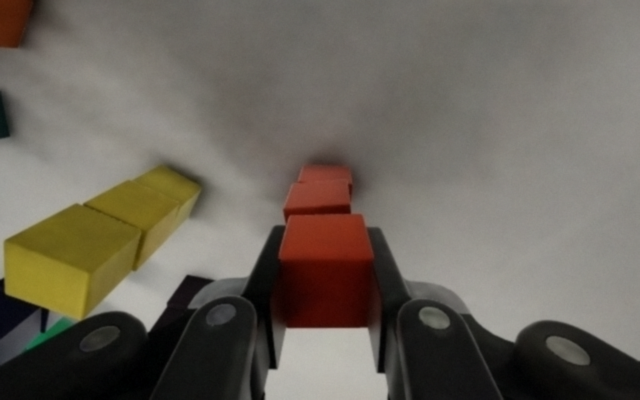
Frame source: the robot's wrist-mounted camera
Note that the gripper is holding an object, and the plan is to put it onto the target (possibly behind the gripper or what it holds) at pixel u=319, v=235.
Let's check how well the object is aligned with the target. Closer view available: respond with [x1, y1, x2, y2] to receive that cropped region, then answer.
[260, 160, 410, 310]
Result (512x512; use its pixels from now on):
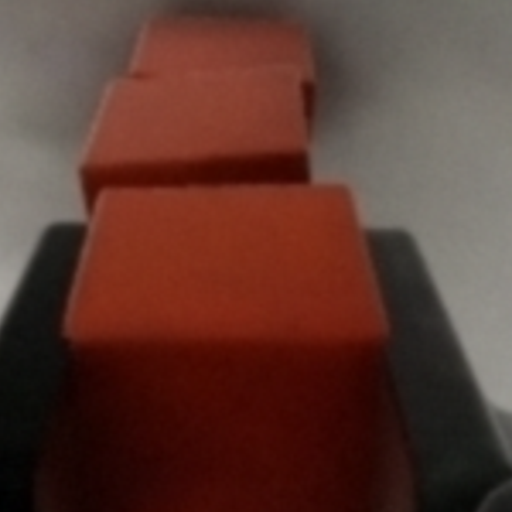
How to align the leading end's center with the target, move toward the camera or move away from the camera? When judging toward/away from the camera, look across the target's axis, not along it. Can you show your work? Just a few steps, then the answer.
Leading end at [228, 289], target at [204, 257]
Gap along the axis ≈ 7.1 mm
Pushed straight on, it lands at [229, 252]
Its miss has a component of 5.9 px toward the camera
Scale that way ≈ 7.31 px/mm
Offset = 5.9 / 7.31 = 0.8 mm
So: Away
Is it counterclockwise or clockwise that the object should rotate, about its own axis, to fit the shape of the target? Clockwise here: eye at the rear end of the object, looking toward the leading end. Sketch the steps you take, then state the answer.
Across its leading end, its midline runs from [109, 291] to [348, 287]
Matched to the target, that would run from [110, 298] to [347, 280]
So it's rolled about 4° clockwise
So: Counterclockwise
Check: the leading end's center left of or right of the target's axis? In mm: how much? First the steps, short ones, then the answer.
Leading end at [228, 289], target at [204, 257]
Gap along the axis ≈ 7.1 mm
Pushed straight on, it lands at [229, 252]
Its miss has a component of 24.9 px right
Scale that way ≈ 8.73 px/mm
Offset = 24.9 / 8.73 = 2.9 mm
So: Right, 2.9 mm
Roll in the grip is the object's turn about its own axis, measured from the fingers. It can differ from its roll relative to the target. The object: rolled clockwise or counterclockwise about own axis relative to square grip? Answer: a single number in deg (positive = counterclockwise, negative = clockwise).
2
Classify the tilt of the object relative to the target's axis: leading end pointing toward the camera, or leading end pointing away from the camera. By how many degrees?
Away, 2°
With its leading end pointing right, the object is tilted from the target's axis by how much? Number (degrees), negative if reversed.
-1
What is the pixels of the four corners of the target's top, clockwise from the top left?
[75, 167], [310, 148], [323, 339], [111, 351]
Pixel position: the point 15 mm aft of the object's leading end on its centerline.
[227, 381]
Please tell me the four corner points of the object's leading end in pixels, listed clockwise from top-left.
[99, 186], [351, 180], [345, 382], [119, 386]
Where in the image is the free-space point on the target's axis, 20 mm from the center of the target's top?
[194, 375]
